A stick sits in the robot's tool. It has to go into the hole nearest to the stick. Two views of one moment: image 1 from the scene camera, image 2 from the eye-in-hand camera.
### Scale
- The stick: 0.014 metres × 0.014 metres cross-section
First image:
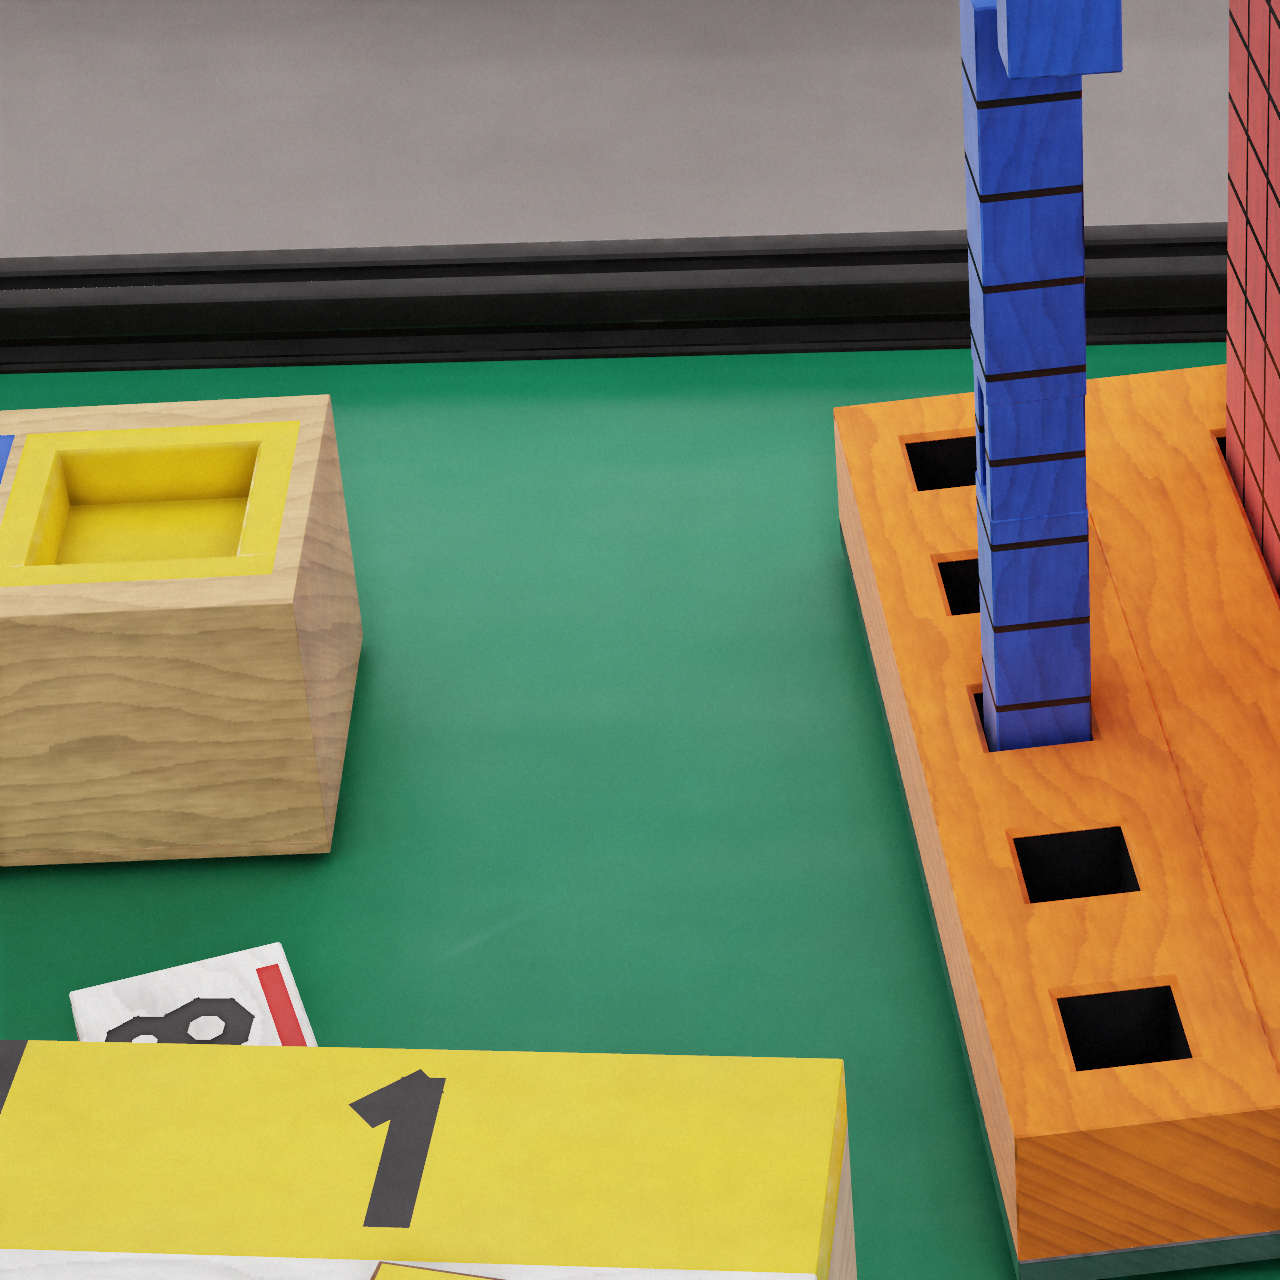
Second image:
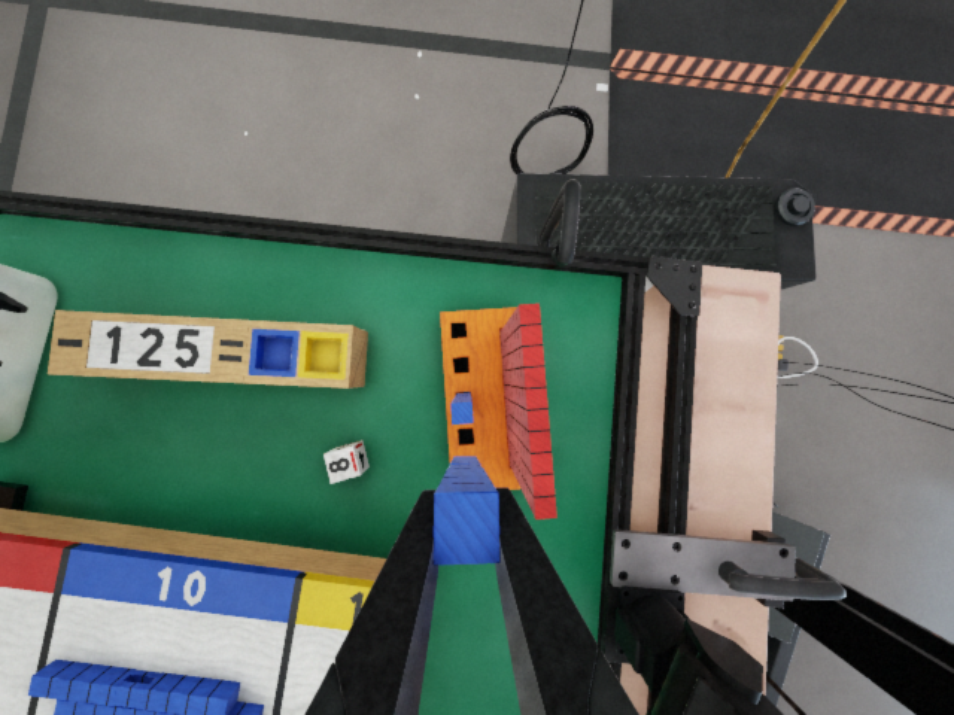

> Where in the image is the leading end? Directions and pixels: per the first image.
(1059, 60)

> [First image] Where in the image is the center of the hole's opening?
(1076, 859)

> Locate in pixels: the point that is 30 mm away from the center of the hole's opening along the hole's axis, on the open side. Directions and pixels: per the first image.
(1072, 684)

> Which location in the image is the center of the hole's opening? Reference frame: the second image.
(466, 436)

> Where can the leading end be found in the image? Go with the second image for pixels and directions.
(464, 467)

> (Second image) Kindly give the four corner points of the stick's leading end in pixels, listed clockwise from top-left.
(453, 456), (475, 455), (476, 479), (453, 479)

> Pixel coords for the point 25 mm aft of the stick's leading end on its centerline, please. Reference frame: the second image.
(465, 471)

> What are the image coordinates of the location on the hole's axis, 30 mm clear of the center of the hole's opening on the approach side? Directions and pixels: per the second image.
(465, 442)

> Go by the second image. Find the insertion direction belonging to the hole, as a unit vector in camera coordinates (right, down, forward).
[-0.03, 0.06, 1.00]

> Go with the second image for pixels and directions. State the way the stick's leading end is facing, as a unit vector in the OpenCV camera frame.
[-0.04, 0.24, 0.97]

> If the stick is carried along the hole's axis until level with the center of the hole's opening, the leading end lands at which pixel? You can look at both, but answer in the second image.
(466, 433)

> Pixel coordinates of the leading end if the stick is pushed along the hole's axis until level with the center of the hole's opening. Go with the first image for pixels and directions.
(1074, 847)

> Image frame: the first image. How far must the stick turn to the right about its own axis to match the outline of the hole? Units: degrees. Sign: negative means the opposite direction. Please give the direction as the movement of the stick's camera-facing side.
4

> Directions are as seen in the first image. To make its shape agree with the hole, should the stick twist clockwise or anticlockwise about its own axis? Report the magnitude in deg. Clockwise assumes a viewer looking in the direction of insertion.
4° anticlockwise

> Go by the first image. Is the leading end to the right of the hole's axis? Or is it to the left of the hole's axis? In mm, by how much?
0.2 mm left

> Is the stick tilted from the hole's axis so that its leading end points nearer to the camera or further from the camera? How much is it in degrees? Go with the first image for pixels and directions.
10° nearer

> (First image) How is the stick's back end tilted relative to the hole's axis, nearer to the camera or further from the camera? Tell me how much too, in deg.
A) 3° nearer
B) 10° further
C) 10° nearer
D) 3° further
B

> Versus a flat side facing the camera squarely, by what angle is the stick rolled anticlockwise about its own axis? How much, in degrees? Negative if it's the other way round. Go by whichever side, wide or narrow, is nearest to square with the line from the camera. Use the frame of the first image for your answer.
6

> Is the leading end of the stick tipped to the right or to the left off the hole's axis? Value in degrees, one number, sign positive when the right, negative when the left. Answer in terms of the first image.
0

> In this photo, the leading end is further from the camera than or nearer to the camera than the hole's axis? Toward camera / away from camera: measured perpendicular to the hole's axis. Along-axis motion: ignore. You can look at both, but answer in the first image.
further

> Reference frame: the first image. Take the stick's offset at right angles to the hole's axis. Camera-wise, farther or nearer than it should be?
Farther
